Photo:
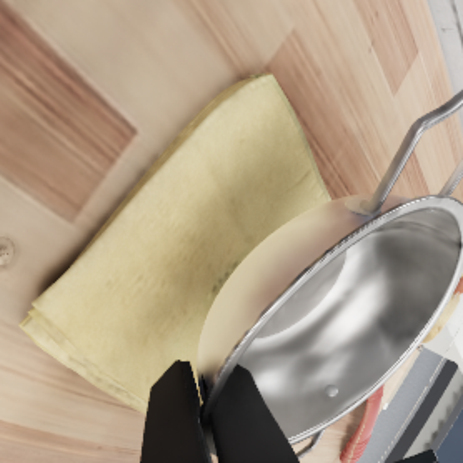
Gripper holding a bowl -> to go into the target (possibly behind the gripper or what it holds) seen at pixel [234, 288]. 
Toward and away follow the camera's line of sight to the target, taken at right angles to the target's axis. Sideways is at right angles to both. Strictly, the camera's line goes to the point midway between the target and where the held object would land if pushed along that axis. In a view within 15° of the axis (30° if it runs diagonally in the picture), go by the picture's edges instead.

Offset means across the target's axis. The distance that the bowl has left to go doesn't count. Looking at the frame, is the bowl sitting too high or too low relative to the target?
Too high
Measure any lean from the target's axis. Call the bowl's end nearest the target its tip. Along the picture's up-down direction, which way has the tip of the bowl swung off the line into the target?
Upward
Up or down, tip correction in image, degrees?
Down 15°
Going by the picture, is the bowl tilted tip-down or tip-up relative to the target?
tip-up
